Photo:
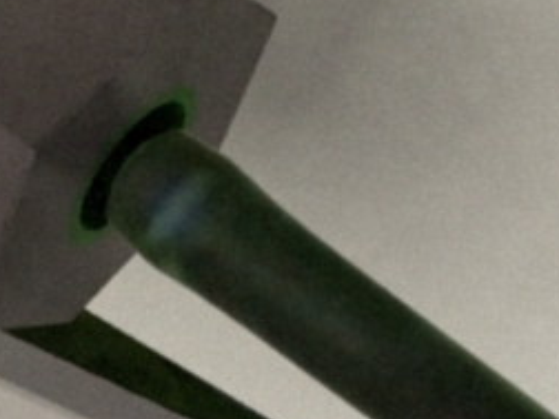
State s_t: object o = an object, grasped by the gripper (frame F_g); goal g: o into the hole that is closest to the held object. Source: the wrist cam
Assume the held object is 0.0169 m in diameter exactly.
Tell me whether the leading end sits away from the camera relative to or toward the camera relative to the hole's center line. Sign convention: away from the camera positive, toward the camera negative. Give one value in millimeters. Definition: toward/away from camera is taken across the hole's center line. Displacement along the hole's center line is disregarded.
-8
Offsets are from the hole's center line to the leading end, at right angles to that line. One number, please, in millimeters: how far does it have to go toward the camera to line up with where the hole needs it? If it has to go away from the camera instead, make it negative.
-8 mm
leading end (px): (133, 167)
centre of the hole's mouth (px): (133, 166)
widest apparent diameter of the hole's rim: 160 px
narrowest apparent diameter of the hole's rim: 52 px
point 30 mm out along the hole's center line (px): (306, 297)
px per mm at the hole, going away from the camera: 2.4
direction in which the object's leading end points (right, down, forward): [-0.78, -0.56, 0.27]
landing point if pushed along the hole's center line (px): (117, 155)
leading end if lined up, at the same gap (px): (149, 178)
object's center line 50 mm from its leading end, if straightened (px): (441, 403)
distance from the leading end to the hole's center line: 8 mm
